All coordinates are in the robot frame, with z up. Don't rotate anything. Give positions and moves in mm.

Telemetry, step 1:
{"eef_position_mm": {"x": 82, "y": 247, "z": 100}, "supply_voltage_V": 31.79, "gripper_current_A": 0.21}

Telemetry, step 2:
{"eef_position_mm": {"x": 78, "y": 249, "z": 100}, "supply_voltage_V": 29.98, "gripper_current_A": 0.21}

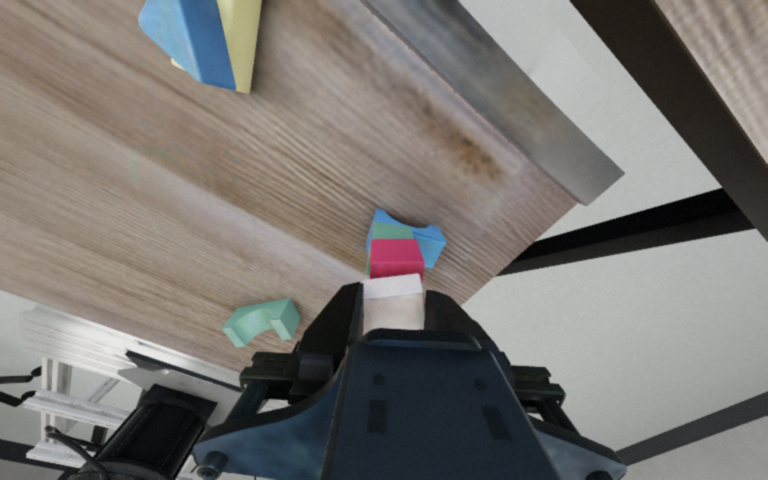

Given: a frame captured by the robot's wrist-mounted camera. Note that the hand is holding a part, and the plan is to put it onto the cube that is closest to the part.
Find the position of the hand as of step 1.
{"x": 82, "y": 247, "z": 100}
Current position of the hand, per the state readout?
{"x": 78, "y": 249, "z": 100}
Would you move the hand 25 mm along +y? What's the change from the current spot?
{"x": 0, "y": 25, "z": 0}
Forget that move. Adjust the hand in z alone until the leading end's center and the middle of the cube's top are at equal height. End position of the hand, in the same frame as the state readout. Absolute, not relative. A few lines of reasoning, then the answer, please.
Now at {"x": 78, "y": 249, "z": 100}
Move by {"x": 0, "y": 0, "z": -4}
x: 78 + 0 = 78
y: 249 + 0 = 249
z: 100 - 4 = 96
Answer: {"x": 78, "y": 249, "z": 96}
